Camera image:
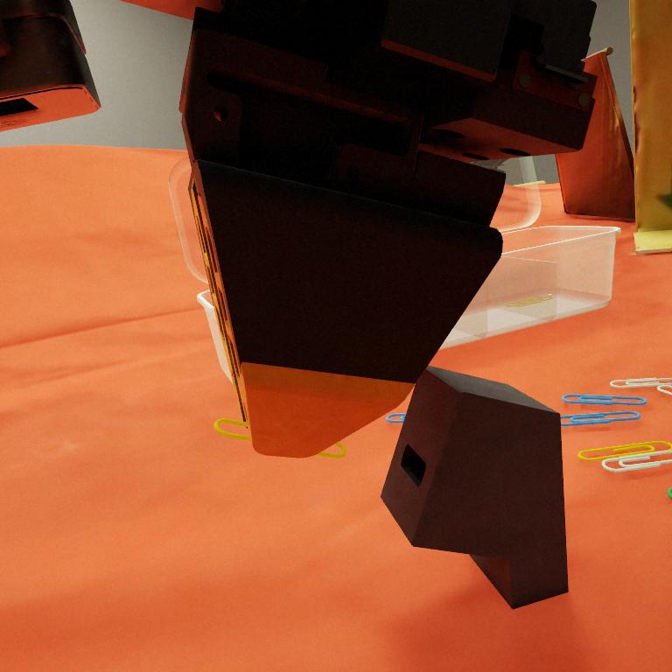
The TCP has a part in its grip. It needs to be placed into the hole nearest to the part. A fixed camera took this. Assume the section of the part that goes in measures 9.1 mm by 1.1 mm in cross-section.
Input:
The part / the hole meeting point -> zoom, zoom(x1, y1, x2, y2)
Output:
zoom(310, 390, 470, 550)
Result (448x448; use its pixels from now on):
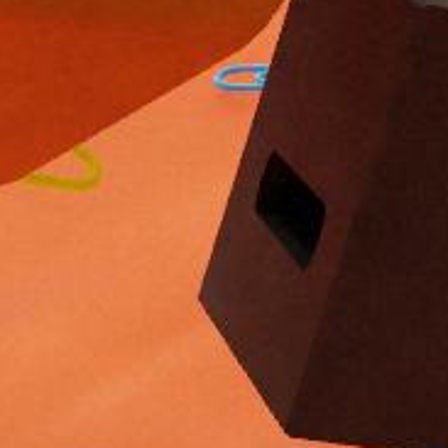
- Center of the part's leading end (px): (100, 168)
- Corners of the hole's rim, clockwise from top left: (271, 145), (328, 209), (307, 276), (252, 207)
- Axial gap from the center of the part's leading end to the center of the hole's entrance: 16 mm
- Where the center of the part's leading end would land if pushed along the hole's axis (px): (252, 196)

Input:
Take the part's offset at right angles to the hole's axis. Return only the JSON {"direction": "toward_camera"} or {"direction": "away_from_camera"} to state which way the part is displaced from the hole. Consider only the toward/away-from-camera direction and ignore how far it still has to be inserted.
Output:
{"direction": "away_from_camera"}

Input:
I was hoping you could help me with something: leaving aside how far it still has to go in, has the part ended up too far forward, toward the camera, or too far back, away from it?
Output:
back

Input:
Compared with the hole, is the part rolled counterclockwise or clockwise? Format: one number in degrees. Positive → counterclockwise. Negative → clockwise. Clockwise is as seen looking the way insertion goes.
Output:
-10

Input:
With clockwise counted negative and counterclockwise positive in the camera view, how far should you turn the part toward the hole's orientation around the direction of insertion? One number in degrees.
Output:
+10°

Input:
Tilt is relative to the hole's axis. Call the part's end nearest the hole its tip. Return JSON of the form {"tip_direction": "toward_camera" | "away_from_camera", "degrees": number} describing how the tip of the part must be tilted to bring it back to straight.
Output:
{"tip_direction": "toward_camera", "degrees": 3}

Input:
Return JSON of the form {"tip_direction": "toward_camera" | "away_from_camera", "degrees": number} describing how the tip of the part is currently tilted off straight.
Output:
{"tip_direction": "away_from_camera", "degrees": 3}

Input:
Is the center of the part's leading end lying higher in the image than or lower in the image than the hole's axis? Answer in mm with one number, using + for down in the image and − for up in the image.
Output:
-1

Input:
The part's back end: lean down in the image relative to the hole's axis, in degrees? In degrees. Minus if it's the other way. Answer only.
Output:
0

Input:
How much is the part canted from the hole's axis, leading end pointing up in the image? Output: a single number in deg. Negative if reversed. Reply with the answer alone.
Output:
0
